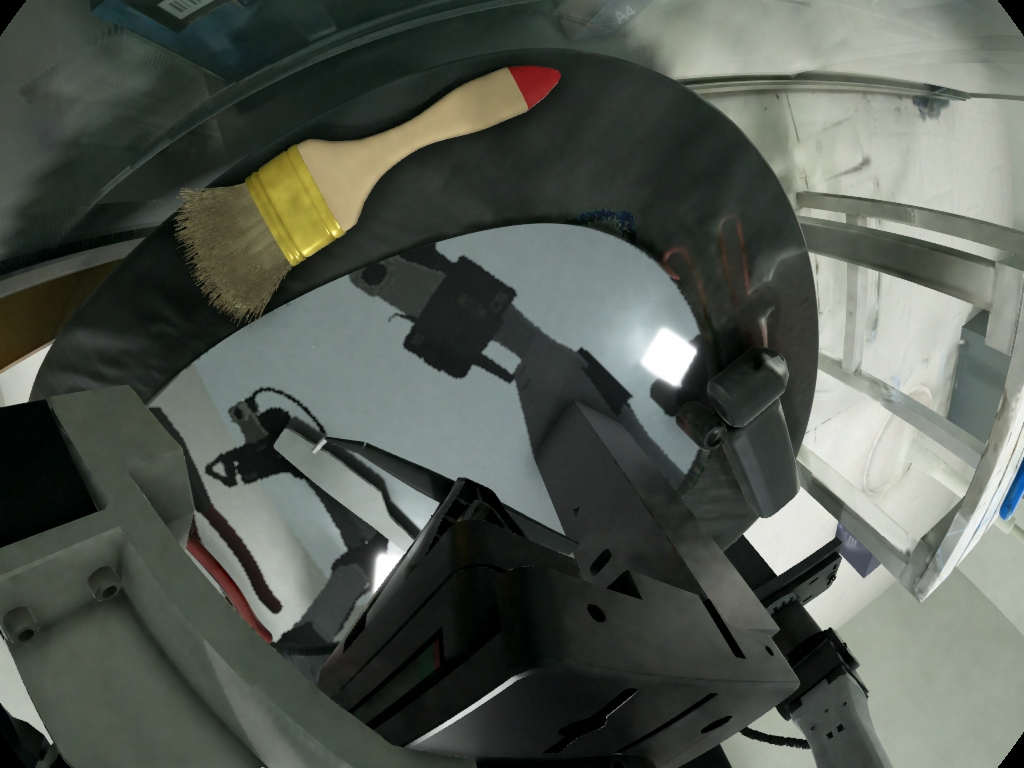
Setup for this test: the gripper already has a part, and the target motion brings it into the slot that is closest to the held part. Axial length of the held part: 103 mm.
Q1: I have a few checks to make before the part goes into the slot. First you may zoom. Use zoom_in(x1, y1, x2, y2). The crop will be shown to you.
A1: zoom_in(500, 480, 670, 650)
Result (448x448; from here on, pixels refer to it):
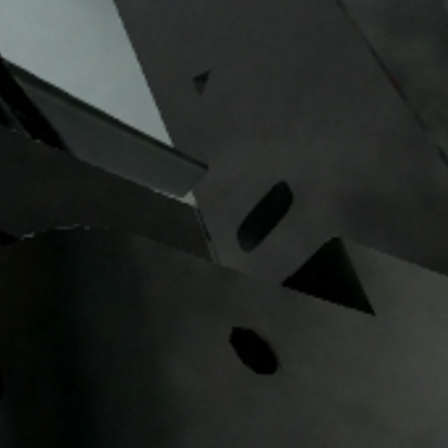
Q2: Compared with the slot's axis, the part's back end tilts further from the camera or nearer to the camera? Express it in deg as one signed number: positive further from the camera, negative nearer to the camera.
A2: -1
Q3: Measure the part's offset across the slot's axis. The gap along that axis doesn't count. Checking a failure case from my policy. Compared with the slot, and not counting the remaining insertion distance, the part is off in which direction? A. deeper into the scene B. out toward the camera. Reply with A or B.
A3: A
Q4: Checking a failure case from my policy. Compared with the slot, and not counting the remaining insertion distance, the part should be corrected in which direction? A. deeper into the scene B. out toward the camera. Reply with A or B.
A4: B
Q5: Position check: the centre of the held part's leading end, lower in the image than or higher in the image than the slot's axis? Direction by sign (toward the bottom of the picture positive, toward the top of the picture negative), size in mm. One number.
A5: -2.4
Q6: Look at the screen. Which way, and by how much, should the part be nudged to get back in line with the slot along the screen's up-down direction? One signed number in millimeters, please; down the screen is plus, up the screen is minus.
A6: +2.4 mm
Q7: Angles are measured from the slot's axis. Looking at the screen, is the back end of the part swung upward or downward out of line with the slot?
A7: upward
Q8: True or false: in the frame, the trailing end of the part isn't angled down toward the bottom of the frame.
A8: True
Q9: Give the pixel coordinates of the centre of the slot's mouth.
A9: [264, 217]
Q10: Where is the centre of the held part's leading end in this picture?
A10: [193, 181]
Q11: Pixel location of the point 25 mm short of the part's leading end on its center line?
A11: [60, 125]
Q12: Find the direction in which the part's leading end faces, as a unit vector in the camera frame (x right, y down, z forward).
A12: [0.80, 0.50, 0.33]
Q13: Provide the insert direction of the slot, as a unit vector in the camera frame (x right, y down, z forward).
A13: [0.84, 0.41, 0.35]
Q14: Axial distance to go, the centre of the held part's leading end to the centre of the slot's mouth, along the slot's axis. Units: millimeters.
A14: 12.6 mm
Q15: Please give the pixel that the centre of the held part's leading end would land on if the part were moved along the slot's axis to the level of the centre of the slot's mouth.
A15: [255, 198]
